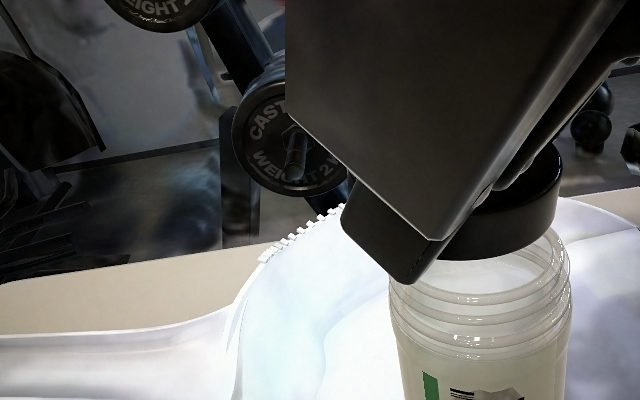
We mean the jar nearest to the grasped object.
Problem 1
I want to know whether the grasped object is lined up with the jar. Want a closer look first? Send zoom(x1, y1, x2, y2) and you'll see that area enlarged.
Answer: zoom(290, 50, 640, 400)
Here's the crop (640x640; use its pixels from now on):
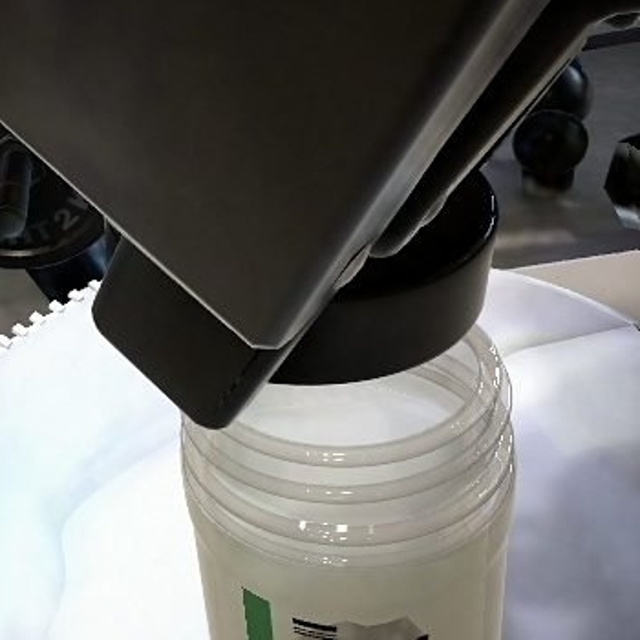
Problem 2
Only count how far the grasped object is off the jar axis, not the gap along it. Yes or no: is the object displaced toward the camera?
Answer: No
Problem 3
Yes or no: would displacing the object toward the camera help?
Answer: Yes
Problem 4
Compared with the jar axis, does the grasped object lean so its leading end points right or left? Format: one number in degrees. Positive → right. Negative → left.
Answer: -5
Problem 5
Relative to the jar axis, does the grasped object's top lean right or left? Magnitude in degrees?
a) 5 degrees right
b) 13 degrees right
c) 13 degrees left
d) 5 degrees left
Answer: a
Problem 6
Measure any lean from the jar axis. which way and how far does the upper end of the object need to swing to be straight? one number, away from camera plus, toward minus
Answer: +2°
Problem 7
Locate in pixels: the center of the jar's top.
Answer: (335, 355)
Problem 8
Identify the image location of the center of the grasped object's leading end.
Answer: (288, 270)
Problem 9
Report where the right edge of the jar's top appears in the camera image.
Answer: (501, 351)
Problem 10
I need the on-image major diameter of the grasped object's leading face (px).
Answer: 376
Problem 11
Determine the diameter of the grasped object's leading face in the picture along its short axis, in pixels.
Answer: 202
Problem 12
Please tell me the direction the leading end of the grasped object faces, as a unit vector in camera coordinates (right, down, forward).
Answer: [0.09, 0.84, 0.54]
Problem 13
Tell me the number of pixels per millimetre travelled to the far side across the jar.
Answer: 4.2
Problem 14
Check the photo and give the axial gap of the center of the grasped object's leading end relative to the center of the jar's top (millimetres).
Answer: 13
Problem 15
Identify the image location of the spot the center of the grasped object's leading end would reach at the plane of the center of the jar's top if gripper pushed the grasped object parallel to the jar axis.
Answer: (293, 349)
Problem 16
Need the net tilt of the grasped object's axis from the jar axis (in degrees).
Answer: 6
